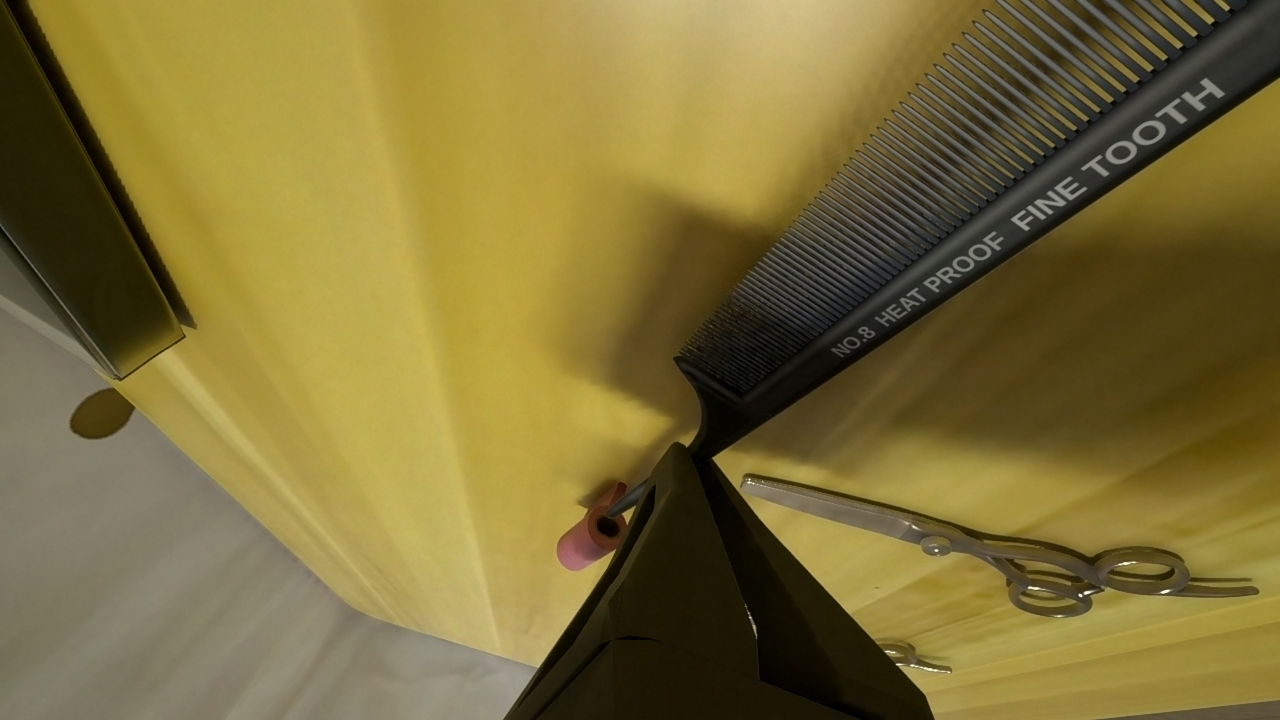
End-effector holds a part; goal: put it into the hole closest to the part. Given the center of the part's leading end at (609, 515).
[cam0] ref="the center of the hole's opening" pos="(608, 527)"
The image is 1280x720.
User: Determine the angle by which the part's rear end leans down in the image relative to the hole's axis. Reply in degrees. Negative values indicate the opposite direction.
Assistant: 4
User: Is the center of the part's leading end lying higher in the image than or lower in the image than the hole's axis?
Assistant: Higher
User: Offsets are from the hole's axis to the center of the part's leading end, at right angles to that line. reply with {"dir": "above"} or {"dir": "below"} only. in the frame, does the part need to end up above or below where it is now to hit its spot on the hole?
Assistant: {"dir": "below"}
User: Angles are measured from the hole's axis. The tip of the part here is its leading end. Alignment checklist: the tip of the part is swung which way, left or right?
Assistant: right
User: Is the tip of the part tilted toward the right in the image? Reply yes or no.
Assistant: yes
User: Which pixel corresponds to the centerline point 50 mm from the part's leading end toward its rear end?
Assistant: (667, 476)
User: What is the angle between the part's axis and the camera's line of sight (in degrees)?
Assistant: 26 deg
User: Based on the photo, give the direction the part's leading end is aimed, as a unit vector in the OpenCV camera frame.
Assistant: [-0.42, 0.50, 0.76]
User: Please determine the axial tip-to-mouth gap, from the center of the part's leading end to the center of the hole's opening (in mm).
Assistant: 5.8 mm
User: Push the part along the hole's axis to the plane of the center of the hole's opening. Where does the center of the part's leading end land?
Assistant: (603, 519)
